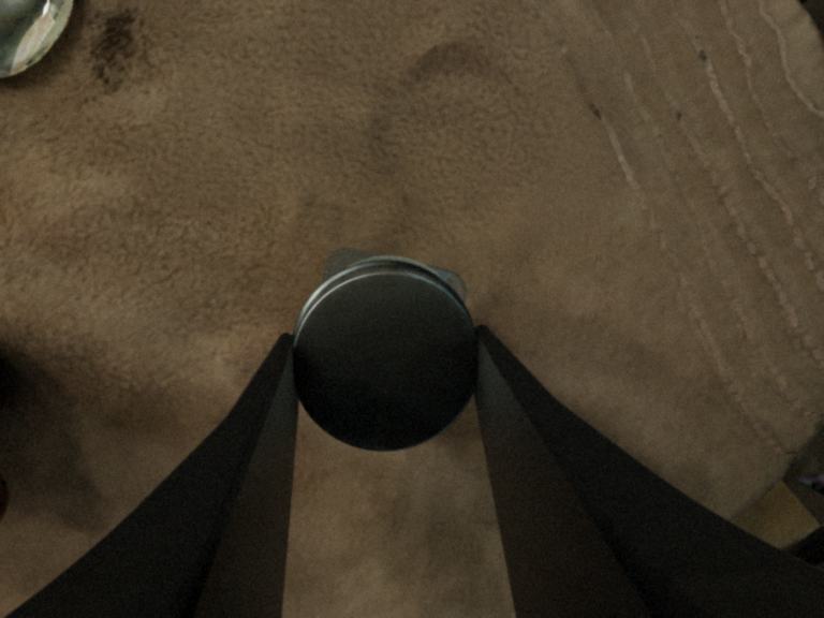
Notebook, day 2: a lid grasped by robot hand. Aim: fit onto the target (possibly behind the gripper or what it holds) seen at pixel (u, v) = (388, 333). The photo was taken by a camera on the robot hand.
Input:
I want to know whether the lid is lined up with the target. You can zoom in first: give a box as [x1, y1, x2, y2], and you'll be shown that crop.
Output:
[230, 160, 530, 460]
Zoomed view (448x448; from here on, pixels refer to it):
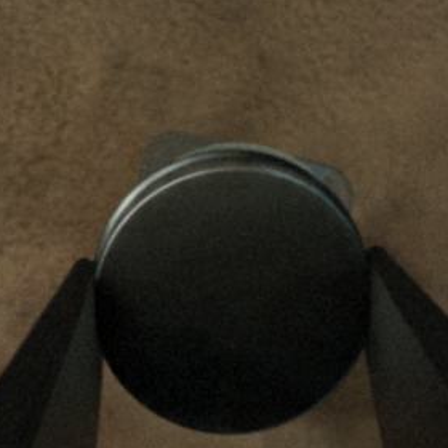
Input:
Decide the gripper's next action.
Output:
Swing the lid's tail end 12° up in the image, pivoting on its leading end. Move the lid 1.1 mm right and 3.9 mm up in the image. Then guide it straight on.
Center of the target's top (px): (237, 259)
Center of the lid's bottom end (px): (231, 285)
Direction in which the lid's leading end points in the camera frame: [-0.08, -0.21, 0.97]
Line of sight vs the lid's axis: 17°
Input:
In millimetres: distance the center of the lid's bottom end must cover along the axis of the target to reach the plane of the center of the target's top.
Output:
Hard to tell when looking along the axis: about 0 to 9 mm. A look from the side would settle it.
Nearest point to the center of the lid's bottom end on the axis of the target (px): (238, 260)
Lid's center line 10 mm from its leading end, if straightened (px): (234, 291)
